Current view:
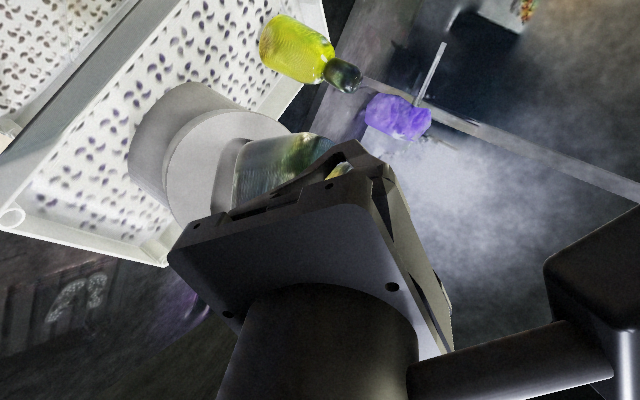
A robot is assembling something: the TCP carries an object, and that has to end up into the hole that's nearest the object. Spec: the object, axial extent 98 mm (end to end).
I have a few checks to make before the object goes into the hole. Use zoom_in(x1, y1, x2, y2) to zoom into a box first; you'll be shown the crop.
zoom_in(160, 110, 330, 280)
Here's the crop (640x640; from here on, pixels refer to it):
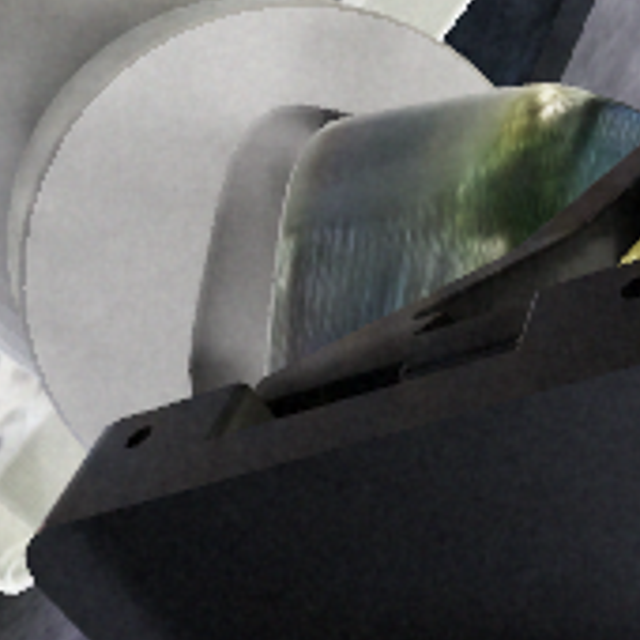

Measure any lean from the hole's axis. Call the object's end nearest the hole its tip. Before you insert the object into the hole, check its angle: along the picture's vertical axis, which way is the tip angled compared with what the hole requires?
Down

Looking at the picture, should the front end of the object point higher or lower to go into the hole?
higher

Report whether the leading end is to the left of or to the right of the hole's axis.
Right

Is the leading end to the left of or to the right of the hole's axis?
Right

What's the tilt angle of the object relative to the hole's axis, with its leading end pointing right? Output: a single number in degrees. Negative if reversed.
-18

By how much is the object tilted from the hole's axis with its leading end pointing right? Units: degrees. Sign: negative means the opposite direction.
-18
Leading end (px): (357, 299)
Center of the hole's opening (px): (311, 279)
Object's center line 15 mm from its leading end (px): (405, 299)
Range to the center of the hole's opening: 26.9 cm
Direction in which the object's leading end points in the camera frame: [-0.68, -0.02, 0.73]
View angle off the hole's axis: 18 degrees
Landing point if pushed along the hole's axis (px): (336, 282)
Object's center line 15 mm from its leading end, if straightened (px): (381, 318)
